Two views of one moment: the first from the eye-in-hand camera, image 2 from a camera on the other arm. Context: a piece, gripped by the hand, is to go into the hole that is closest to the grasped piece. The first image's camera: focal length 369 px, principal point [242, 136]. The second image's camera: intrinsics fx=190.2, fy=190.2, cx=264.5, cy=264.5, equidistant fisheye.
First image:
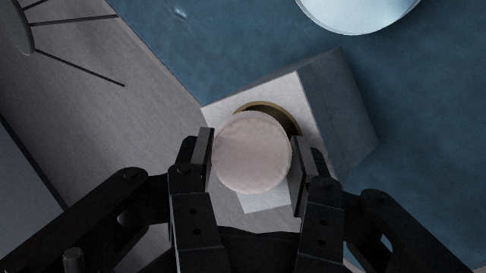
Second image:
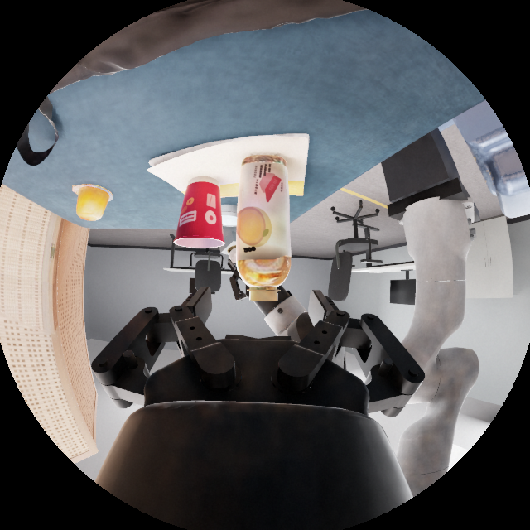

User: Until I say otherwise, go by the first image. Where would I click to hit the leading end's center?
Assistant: [250, 147]

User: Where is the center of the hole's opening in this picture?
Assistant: [262, 141]

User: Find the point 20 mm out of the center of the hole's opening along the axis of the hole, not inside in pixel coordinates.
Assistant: [249, 153]

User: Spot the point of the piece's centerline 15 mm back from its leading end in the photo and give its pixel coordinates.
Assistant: [251, 156]

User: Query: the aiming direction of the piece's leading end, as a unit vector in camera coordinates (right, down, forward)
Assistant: [-0.01, -0.27, 0.96]

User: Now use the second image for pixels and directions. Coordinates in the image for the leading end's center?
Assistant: [235, 253]

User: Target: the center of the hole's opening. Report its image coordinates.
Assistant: [235, 249]

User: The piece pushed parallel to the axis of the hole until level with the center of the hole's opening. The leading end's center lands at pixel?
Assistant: [234, 250]

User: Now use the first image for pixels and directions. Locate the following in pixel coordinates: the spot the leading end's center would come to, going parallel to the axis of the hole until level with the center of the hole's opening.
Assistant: [256, 141]

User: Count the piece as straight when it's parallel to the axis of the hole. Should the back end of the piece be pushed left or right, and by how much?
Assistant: Left, 23°

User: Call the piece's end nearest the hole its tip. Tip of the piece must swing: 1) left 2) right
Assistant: 2

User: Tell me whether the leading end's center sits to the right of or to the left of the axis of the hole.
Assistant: Left

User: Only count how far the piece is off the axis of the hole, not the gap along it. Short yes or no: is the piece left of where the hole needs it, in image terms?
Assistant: Yes
